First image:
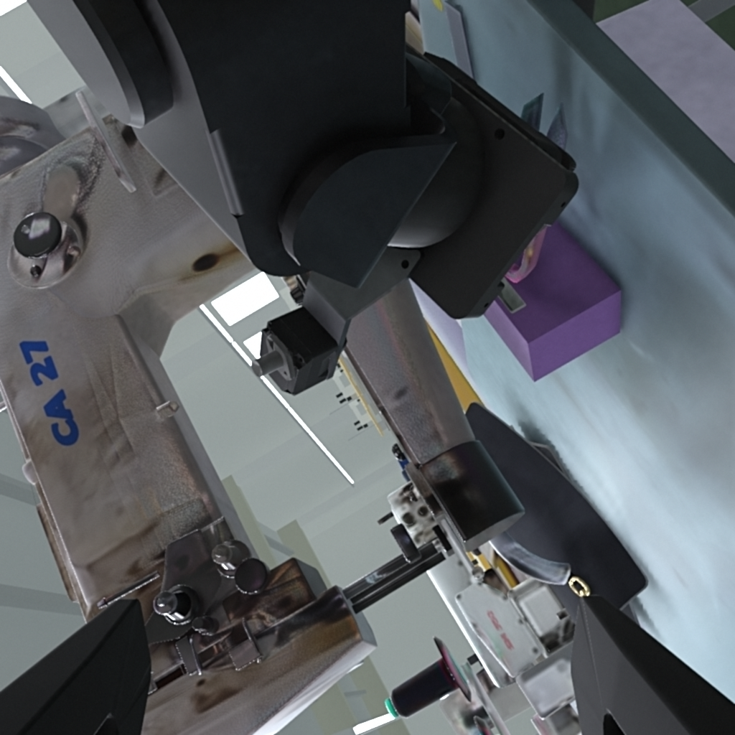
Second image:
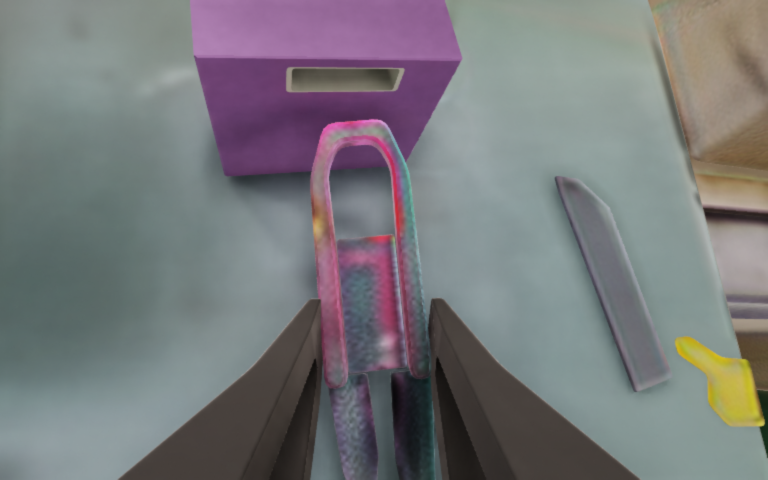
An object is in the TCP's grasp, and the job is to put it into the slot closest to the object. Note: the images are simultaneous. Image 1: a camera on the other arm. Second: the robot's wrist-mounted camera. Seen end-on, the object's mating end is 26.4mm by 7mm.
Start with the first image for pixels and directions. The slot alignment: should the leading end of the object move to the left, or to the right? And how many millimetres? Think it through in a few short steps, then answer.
Leading end at (509, 272), slot at (504, 290)
Gap along the axis ≈ 9.8 mm
Pushed straight in, it lands at (511, 283)
Its miss has a component of 8.2 px to the right
Scale that way ≈ 1.89 px/mm
Offset = 8.2 / 1.89 = 4.3 mm
So: Left, 4.3 mm
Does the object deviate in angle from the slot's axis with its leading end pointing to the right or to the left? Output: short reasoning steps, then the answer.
Leading end at (509, 272)
50 mm back along its center line: (525, 200)
If it were straight, that would be at (498, 210)
The difference has a component of 29.3 px to the right
At about 2.15 px/mm, that's 29.3 / 2.15 = 13.6 mm
Its tail end leans asin(13.6 / 50) = 16° that way, so its leading end points to the left
So: Left
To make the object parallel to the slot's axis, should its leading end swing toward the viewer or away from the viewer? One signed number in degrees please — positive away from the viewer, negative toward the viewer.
5
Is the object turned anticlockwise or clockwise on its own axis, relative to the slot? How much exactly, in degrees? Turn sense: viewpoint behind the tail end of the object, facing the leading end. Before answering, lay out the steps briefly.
Across its leading end, its midline runs from (498, 264) to (520, 281)
Matched to the slot, that would run from (501, 262) to (517, 283)
So it's rolled about 13° anticlockwise
So: Anticlockwise, 13°
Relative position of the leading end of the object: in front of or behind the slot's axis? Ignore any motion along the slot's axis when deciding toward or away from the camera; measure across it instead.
Behind
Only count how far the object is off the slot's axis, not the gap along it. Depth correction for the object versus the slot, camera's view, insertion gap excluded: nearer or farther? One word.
nearer
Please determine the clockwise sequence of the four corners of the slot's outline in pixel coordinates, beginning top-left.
(484, 277), (497, 270), (524, 303), (511, 311)
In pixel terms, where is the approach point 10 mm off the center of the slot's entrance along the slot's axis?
(502, 279)
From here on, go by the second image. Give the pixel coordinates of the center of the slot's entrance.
(345, 80)
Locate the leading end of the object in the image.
(354, 124)
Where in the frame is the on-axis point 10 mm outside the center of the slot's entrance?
(352, 112)
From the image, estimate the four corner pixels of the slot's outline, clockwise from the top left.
(292, 68), (400, 69), (392, 90), (291, 91)
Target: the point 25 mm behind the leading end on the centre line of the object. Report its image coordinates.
(363, 217)
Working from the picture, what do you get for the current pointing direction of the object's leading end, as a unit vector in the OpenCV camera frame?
[-0.10, -0.99, 0.03]
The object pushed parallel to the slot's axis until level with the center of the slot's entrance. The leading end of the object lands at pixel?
(348, 93)
